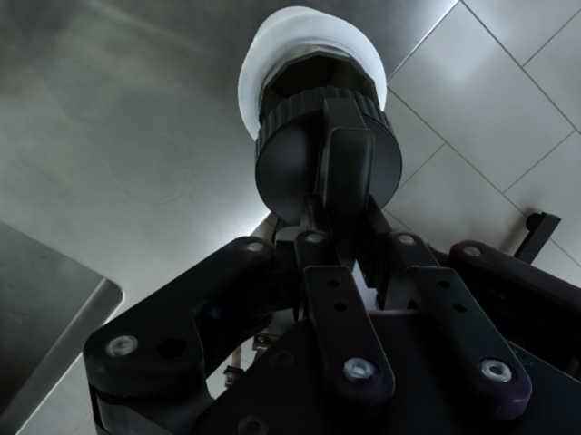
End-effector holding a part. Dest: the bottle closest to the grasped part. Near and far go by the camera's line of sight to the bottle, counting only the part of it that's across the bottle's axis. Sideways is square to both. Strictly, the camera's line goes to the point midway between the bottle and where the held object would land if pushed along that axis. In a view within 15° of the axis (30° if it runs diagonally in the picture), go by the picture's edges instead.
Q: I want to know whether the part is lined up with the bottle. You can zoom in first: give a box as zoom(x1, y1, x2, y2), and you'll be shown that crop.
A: zoom(190, 30, 470, 310)
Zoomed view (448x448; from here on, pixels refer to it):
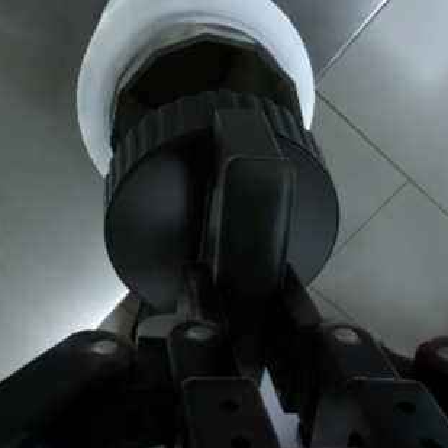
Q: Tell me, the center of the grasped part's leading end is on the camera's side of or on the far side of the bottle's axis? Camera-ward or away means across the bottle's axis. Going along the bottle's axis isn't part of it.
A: Far side
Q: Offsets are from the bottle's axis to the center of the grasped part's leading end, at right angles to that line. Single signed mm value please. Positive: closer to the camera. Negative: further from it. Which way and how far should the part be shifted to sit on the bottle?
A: 14.4
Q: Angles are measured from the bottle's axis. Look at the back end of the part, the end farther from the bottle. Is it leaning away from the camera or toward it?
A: Away
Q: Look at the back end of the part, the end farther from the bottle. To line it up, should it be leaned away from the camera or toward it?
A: Toward it
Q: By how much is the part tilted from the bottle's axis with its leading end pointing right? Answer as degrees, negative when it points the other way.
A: +4
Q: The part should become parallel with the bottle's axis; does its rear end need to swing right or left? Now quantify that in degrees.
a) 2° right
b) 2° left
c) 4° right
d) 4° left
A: c
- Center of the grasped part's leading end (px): (214, 196)
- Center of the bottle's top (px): (207, 138)
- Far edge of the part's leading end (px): (244, 277)
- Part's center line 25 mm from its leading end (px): (223, 243)
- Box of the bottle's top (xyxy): [111, 35, 303, 227]
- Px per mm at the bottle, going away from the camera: 3.1
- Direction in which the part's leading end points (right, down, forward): [-0.04, -0.64, 0.76]
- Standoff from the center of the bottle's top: 13.3 mm
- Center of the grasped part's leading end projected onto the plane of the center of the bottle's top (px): (210, 183)
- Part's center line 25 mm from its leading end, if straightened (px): (224, 226)
